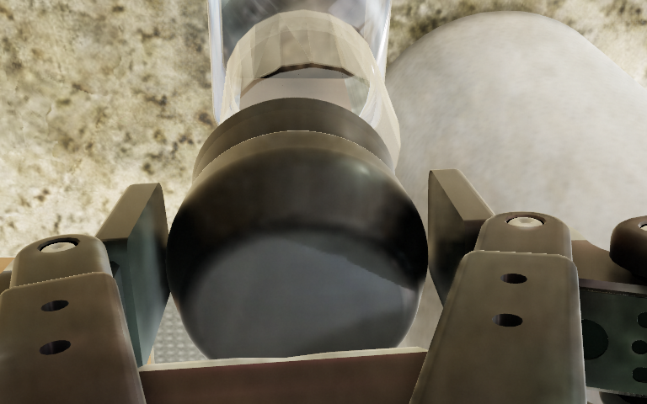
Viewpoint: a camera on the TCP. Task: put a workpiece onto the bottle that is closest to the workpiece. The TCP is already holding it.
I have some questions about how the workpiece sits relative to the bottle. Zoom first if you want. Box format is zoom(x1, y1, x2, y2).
zoom(140, 0, 530, 390)
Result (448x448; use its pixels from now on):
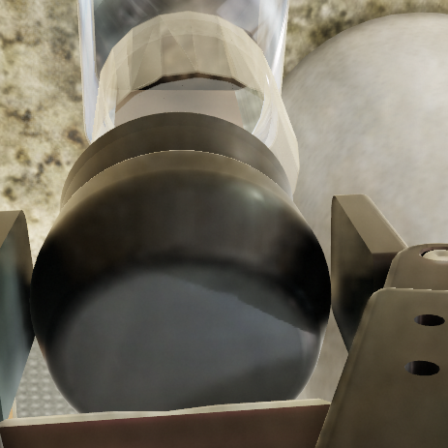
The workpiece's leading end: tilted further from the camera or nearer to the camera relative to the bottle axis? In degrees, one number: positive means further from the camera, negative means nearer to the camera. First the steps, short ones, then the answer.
If it were straight, the workpiece would be seen about 32° from end-on
It's seen about 34° from end-on
Its rear end leans 34 - 32 = 2° further from the camera, so its leading end points nearer to the camera
Final answer: -2
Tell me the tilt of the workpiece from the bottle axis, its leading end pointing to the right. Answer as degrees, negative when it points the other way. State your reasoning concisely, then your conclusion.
Leading end at (177, 216)
30 mm back along its center line: (182, 312)
If it were straight, that would be at (183, 307)
The difference has a component of 1.7 px to the left
At about 5.78 px/mm, that's 1.7 / 5.78 = 0.3 mm
Its rear end leans asin(0.3 / 30) = 1° that way, so its leading end points to the right
Final answer: 1
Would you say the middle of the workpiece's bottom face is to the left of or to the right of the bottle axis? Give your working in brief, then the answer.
Leading end at (177, 216), bottle at (195, 176)
Gap along the axis ≈ 5.5 mm
Pushed straight on, it lands at (176, 202)
Its miss has a component of 20.8 px to the left
Scale that way ≈ 4.79 px/mm
Offset = 20.8 / 4.79 = 4.3 mm
Final answer: left
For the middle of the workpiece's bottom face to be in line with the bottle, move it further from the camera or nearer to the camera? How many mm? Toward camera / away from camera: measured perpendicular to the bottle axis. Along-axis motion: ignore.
nearer, 5.9 mm
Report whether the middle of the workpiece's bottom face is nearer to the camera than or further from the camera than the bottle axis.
further
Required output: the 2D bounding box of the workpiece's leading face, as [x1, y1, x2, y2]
[59, 111, 292, 305]
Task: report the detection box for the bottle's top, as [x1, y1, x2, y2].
[91, 78, 297, 260]
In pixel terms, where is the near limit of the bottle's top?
(187, 77)
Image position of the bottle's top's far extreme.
(201, 261)
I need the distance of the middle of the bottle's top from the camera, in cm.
16.2 cm
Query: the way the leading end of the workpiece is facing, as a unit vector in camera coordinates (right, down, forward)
[-0.06, -0.57, 0.82]
